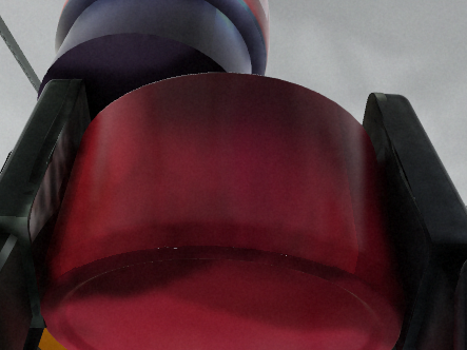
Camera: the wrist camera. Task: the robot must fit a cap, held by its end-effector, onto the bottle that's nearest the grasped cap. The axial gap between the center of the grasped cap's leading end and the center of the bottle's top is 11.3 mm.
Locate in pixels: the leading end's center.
(223, 175)
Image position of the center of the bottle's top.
(142, 125)
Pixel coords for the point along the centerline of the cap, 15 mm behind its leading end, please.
(219, 254)
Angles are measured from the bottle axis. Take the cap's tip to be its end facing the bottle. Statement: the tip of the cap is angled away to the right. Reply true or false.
false
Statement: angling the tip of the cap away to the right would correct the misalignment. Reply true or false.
true
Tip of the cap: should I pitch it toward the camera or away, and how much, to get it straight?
Away, 8.3°
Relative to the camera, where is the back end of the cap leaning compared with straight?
Away from the camera
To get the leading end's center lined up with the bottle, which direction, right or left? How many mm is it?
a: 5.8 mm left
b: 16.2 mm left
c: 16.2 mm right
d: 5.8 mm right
b
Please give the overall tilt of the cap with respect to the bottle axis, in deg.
8.4
